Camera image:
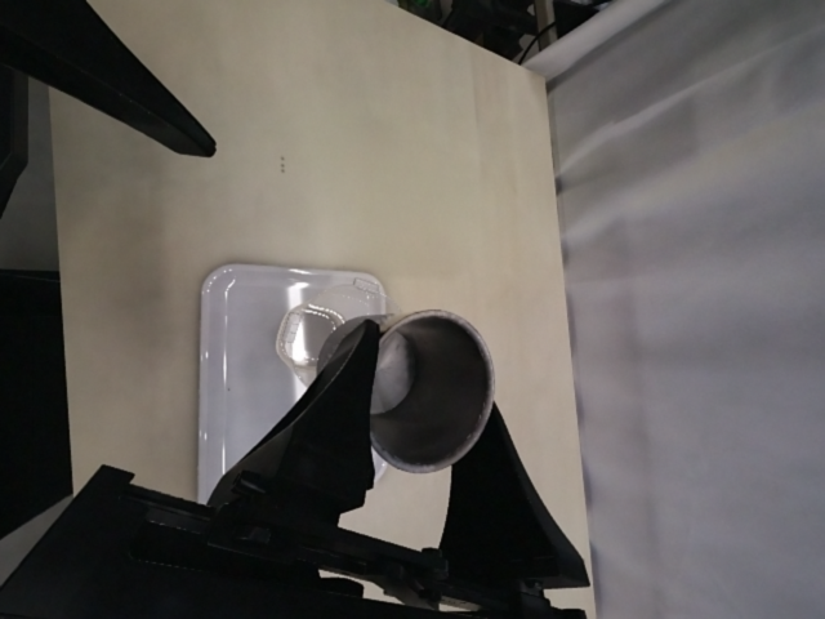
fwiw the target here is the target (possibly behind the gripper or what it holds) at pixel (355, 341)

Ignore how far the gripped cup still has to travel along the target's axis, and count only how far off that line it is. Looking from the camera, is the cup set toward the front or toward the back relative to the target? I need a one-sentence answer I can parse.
It is set toward the back.
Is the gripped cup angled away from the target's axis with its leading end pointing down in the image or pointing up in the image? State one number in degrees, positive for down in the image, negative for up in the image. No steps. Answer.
-1
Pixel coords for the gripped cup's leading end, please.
[369, 367]
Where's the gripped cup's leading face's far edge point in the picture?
[413, 375]
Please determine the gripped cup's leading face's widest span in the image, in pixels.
107 px
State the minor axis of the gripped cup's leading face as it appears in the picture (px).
96 px
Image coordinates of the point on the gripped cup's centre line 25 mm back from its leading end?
[385, 372]
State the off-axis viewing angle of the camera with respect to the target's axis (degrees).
19°
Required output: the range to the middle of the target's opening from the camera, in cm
20.4 cm
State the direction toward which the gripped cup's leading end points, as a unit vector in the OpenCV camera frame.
[-0.49, 0.05, 0.87]
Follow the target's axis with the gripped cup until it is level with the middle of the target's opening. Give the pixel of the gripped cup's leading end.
[367, 366]
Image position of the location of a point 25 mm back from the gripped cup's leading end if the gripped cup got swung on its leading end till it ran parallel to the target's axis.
[385, 371]
